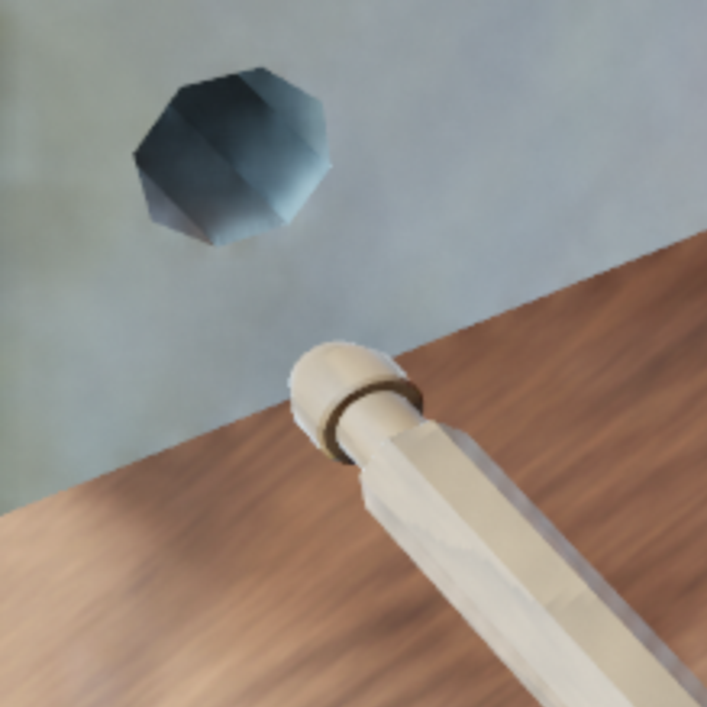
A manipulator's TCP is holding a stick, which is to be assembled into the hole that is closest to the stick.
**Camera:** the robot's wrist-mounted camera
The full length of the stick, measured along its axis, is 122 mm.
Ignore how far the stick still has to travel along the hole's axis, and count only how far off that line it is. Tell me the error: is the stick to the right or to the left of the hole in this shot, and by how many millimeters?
To the left, 6.2 millimeters
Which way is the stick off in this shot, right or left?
It's off to the left.
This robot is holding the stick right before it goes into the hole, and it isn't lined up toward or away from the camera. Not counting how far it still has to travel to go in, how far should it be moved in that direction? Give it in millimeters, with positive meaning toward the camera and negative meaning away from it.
+2.9 mm
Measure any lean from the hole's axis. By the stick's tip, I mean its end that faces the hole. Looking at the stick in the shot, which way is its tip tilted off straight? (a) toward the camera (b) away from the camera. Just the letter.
b
